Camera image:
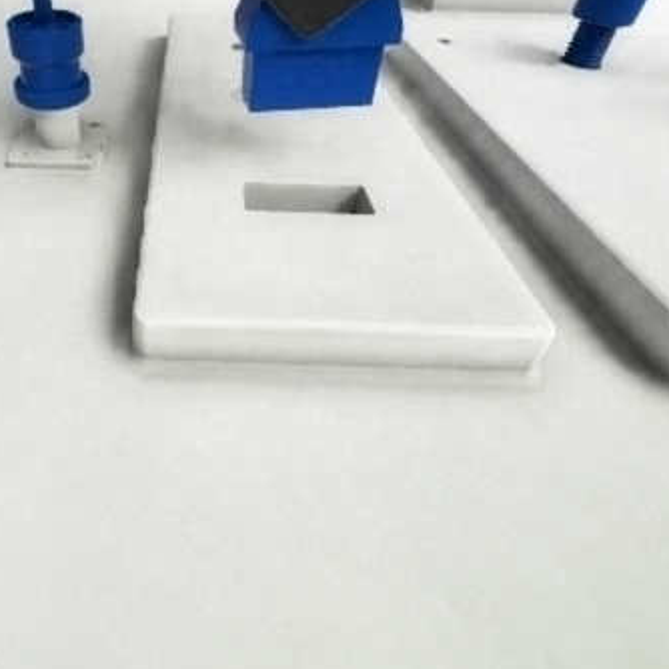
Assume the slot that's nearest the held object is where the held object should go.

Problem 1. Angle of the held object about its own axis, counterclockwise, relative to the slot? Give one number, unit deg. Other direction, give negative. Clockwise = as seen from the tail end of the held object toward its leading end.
+6.5
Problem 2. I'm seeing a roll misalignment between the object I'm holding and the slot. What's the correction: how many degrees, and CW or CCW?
6.5° CW
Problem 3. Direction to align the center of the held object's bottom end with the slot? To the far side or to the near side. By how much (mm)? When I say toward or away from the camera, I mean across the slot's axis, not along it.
near side, 5 mm
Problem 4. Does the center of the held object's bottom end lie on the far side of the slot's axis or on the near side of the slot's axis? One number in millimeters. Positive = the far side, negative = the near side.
+5
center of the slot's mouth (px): [305, 196]
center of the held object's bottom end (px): [304, 98]
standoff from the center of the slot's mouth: 14 mm
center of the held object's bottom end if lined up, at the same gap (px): [321, 117]
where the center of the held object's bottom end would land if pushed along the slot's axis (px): [291, 175]
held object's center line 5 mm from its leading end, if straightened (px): [310, 67]
